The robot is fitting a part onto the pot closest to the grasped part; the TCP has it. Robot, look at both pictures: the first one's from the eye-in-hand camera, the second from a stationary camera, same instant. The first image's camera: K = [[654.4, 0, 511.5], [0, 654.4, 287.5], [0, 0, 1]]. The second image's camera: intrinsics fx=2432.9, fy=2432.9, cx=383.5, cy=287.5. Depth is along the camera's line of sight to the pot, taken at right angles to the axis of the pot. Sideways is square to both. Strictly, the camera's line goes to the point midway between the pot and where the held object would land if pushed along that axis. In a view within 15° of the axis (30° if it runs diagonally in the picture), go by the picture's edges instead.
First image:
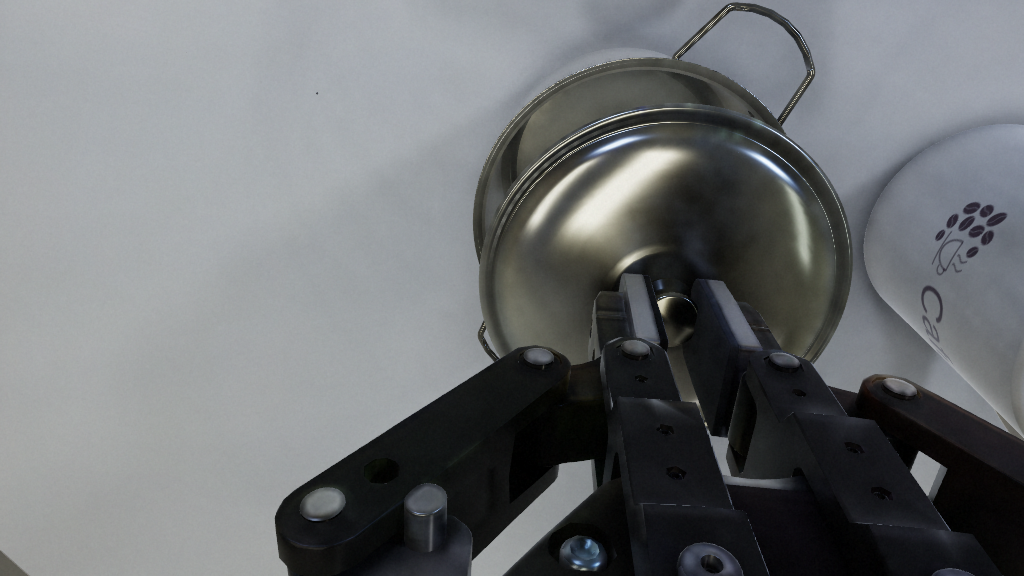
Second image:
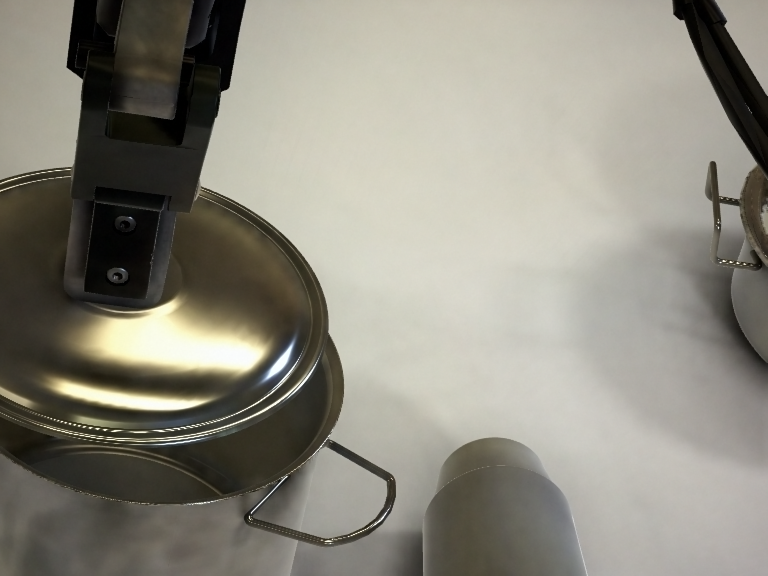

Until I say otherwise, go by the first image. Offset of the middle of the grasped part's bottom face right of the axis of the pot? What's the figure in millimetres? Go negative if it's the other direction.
1

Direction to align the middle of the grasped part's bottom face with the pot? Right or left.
left
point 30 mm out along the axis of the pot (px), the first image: [647, 270]
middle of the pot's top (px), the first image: [634, 229]
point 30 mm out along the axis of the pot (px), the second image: [161, 262]
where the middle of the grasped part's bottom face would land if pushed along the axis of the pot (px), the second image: [106, 371]
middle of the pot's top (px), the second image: [144, 360]
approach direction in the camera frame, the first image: [0.06, -0.42, 0.90]

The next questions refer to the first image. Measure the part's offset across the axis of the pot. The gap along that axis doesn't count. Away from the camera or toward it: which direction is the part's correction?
Toward the camera.

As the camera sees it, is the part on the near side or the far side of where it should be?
the far side
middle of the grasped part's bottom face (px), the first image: [660, 289]
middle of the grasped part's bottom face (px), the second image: [117, 299]
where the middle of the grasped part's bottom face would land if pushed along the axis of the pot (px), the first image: [649, 258]

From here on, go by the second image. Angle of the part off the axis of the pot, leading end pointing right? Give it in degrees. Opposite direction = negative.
1

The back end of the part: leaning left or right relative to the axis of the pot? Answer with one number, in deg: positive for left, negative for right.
1
